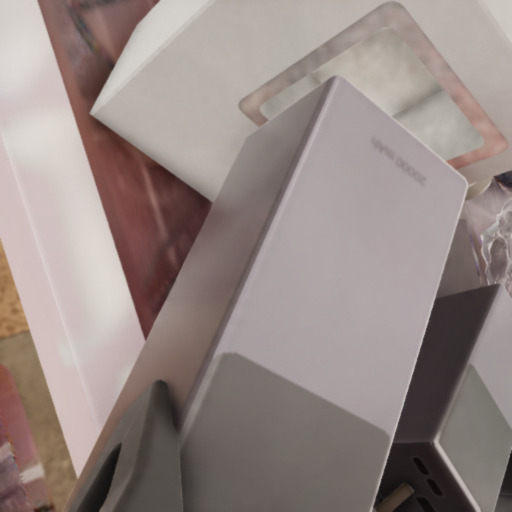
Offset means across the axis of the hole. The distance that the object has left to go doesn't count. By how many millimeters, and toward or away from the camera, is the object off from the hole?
9 mm toward the camera.
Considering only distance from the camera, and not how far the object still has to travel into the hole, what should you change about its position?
Move it farther from the camera
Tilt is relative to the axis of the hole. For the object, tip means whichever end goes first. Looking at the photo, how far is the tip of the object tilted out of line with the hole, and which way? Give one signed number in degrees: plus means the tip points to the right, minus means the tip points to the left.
10°
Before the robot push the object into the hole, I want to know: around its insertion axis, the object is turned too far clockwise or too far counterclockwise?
Too far counterclockwise
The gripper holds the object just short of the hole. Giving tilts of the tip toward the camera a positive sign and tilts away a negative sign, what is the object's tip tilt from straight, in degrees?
+8°
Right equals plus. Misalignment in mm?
-4 mm
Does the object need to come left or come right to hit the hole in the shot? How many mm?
Right, 4 mm
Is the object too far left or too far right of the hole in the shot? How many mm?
Left, 4 mm
